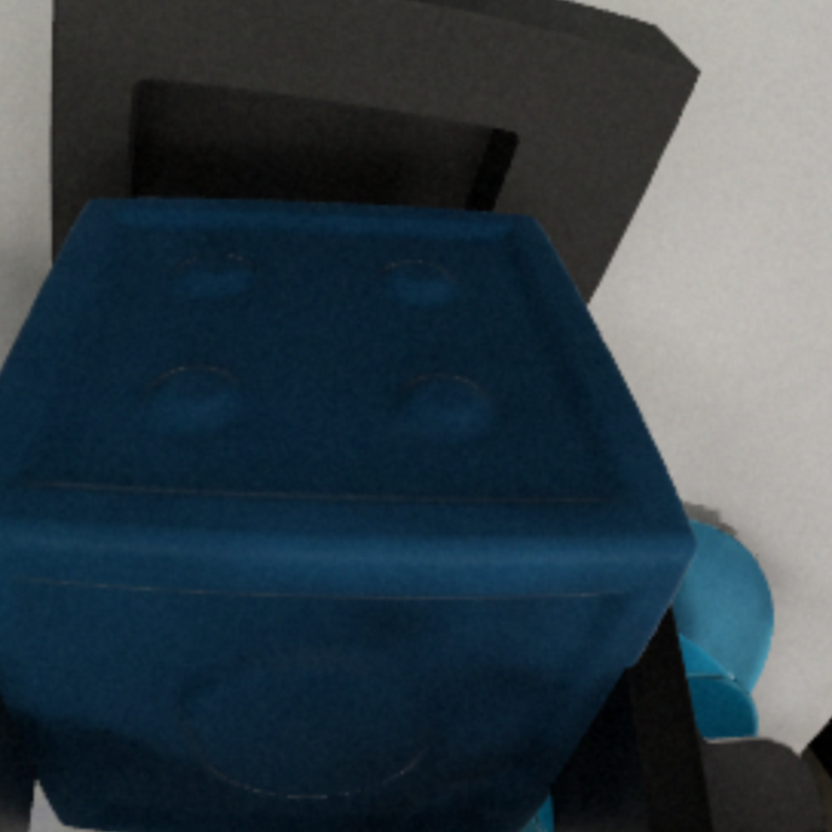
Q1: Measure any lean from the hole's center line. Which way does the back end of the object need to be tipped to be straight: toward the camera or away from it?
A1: The back end needs to be tipped away from the camera.
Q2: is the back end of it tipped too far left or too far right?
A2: left
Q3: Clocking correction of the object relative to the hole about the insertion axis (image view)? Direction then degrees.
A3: CW 8 deg
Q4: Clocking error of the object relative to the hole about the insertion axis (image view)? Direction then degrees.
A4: CCW 8 deg
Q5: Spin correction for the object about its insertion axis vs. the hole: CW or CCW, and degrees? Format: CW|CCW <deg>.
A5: CW 8
